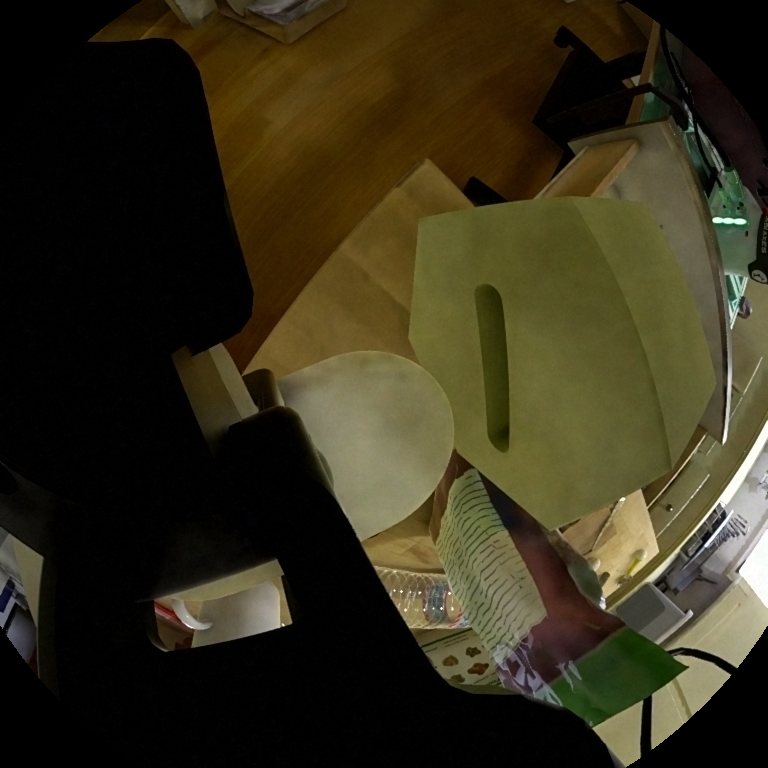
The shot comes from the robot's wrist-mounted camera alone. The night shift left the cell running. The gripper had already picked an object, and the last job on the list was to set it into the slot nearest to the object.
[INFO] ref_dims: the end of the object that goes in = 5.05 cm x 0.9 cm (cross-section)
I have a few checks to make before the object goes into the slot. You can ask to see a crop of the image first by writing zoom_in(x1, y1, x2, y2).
zoom_in(300, 170, 660, 530)
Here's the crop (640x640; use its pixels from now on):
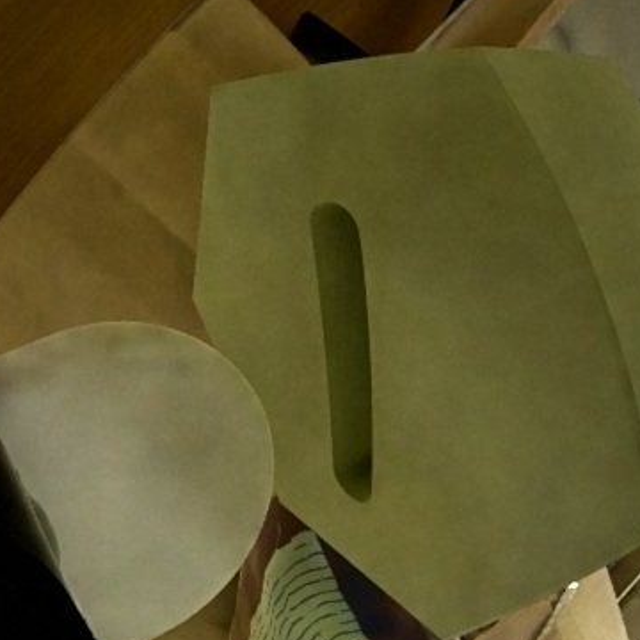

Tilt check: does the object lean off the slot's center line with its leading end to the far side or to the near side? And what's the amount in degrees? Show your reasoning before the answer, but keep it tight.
If it were straight, the object would be seen about 65° from end-on
It's seen about 65° from end-on
Its back end leans 65 - 65 = 0°
So: 0°

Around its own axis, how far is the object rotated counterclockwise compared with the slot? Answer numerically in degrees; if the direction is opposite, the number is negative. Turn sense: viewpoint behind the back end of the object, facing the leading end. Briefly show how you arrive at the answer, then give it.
Across its leading end, its midline runs from (255, 380) to (273, 476)
Matched to the slot, that would run from (258, 381) to (271, 474)
So it's rolled about 4° counterclockwise
So: 4

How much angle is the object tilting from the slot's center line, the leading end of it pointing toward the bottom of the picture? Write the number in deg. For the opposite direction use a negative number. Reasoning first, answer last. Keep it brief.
Leading end at (265, 430)
30 mm back along its center line: (82, 522)
If it were straight, that would be at (80, 519)
The difference has a component of 3.8 px toward the bottom of the picture
At about 7.41 px/mm, that's 3.8 / 7.41 = 0.5 mm
Its back end leans asin(0.5 / 30) = 1° that way, so its leading end points toward the top of the picture
So: -1

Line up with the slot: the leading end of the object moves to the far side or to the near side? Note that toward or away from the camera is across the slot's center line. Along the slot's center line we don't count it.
near side

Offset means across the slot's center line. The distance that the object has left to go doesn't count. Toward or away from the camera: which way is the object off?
Away from the camera

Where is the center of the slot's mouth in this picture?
(347, 370)

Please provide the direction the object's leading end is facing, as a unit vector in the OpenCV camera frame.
[0.88, -0.39, 0.29]

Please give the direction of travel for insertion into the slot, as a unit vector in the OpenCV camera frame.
[0.88, -0.37, 0.28]

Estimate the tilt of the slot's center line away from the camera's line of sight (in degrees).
55

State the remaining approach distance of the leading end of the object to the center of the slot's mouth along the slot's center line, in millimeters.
14.9 mm

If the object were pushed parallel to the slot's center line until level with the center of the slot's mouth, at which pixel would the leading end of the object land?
(339, 392)
